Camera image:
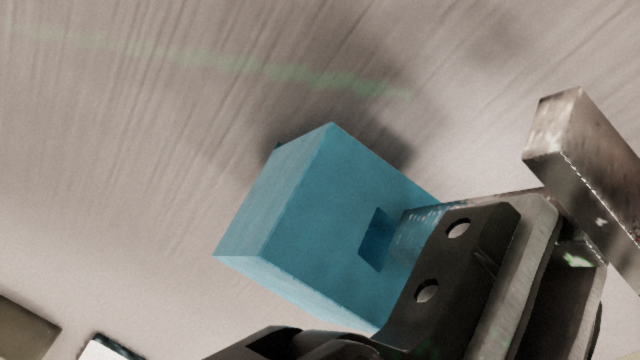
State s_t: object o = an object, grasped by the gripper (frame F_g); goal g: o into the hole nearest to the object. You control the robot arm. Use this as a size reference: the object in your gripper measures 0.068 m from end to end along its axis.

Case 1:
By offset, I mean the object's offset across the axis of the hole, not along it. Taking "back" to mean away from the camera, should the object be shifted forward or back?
forward
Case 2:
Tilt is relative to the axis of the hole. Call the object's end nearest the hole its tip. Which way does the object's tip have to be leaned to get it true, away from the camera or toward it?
Away
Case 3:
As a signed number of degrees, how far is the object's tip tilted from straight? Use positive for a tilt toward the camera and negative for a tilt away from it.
+4.4°
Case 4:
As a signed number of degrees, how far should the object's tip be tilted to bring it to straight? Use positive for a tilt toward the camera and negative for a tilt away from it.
-4.4°
